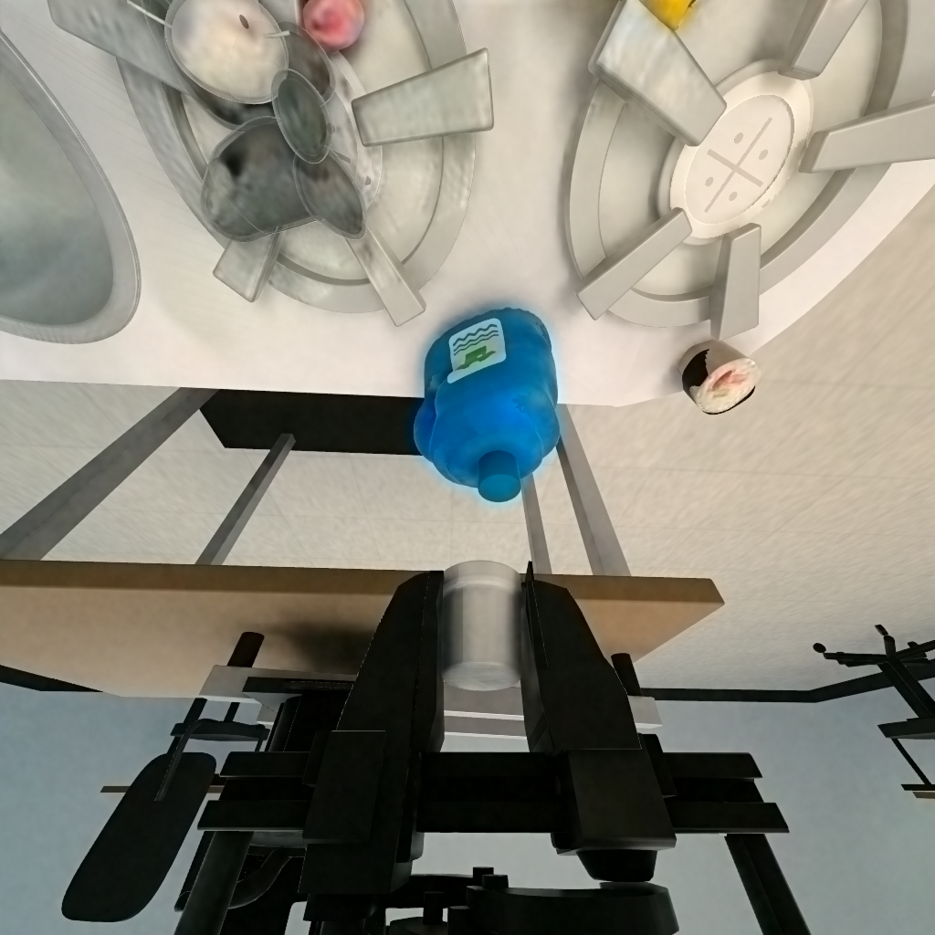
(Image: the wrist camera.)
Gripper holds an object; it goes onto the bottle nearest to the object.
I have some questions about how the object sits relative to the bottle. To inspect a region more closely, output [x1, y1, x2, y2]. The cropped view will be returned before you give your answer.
[280, 420, 640, 780]
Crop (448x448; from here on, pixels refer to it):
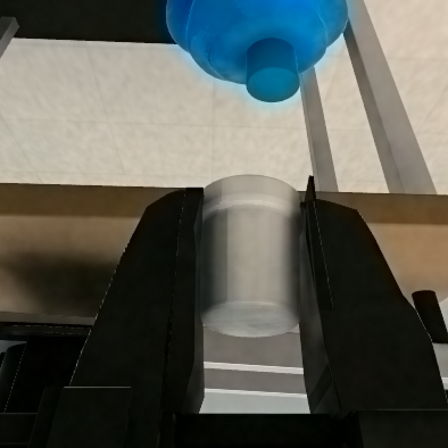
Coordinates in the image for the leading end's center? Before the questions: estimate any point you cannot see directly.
(249, 204)
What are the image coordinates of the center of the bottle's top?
(273, 86)
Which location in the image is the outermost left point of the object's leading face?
(196, 205)
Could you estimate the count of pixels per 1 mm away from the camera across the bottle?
2.3
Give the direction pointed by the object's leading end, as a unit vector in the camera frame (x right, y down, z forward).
[0.02, -0.64, 0.77]
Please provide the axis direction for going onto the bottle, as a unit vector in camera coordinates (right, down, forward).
[0.00, -0.71, 0.71]
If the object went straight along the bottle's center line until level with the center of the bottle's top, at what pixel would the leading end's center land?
(246, 95)
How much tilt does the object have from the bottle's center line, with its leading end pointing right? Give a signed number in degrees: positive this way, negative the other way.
1
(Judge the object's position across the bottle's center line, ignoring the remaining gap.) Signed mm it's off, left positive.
8 mm
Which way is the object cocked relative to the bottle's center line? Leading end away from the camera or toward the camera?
away
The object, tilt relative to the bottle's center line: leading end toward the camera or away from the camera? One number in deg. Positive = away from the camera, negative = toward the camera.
6
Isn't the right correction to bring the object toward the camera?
Yes
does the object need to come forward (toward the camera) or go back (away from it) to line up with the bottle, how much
forward, 3 mm
